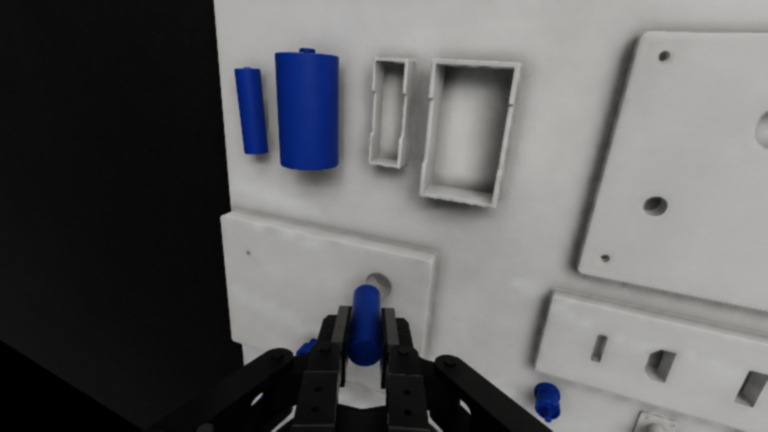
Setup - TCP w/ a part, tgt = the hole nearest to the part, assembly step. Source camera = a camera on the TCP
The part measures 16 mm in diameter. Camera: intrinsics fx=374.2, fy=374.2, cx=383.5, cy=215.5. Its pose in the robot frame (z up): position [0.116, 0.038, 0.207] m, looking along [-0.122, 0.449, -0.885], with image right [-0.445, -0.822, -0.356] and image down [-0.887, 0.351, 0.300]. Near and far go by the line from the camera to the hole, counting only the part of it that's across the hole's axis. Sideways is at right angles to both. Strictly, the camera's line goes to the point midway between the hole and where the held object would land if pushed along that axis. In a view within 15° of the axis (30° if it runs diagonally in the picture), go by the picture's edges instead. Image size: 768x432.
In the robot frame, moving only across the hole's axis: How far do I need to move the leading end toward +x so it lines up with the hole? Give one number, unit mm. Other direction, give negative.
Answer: 1.0

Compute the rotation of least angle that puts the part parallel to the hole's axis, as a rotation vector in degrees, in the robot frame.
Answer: [-18, 13, 0]

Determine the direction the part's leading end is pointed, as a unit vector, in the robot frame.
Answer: [0.22, 0.31, -0.92]

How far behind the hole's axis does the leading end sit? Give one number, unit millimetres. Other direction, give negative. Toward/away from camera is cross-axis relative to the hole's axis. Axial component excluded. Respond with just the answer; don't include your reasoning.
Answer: 5.2

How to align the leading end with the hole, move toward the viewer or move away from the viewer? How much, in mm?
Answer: toward, 5.2 mm

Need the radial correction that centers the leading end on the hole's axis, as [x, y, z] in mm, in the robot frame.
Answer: [1.0, -5.3, 0.0]

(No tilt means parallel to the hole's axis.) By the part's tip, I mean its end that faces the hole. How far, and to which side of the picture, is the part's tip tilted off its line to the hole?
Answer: 20° to the left

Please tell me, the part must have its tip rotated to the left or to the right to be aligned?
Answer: To the right.

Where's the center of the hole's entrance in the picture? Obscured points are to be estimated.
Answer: [378, 285]

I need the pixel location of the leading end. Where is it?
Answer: [366, 295]

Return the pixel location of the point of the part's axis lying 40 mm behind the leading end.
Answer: [365, 340]

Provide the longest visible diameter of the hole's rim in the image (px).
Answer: 28 px

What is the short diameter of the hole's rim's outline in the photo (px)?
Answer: 23 px

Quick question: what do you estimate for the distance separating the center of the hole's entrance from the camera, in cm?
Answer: 23.1 cm

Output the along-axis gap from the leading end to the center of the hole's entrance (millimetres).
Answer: 8.0 mm

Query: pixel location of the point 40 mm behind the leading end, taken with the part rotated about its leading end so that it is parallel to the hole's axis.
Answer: [335, 334]

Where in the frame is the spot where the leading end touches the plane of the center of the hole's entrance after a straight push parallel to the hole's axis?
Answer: [371, 289]

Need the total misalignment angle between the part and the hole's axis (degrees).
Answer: 22°
